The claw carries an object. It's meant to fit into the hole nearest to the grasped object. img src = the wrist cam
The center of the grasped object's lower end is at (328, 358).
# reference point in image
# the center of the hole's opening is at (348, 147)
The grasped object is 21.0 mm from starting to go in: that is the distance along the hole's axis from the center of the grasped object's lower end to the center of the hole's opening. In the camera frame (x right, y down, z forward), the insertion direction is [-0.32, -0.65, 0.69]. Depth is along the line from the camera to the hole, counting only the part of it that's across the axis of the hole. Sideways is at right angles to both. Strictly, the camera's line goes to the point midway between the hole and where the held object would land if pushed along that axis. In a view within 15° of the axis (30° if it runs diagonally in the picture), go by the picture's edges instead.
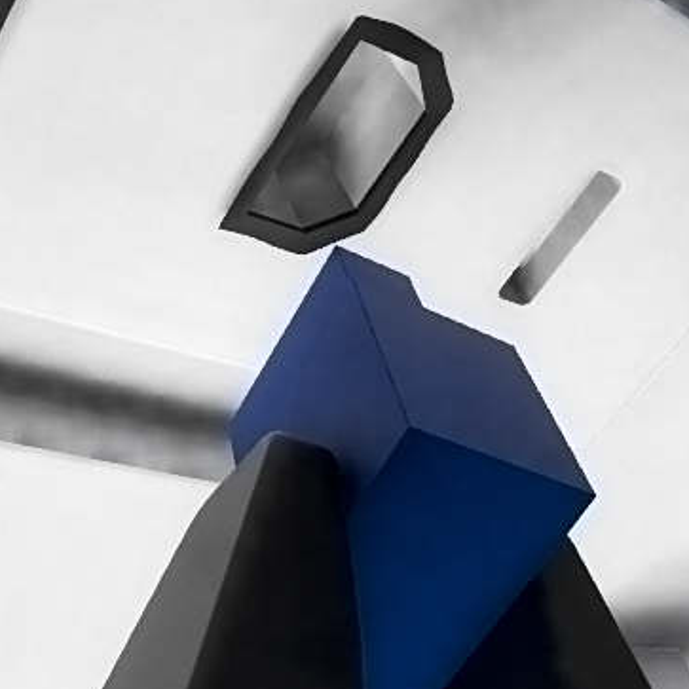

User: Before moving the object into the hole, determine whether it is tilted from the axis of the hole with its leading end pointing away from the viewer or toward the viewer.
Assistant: away
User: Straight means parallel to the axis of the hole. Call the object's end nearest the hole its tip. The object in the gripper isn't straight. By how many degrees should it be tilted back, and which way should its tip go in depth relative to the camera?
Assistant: 14°, tip toward the camera
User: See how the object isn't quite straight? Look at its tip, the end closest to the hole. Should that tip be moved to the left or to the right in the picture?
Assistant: Left
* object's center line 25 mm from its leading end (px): (403, 593)
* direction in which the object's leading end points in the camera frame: [-0.18, -0.50, 0.85]
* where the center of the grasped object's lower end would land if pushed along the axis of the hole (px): (252, 191)
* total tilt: 15°
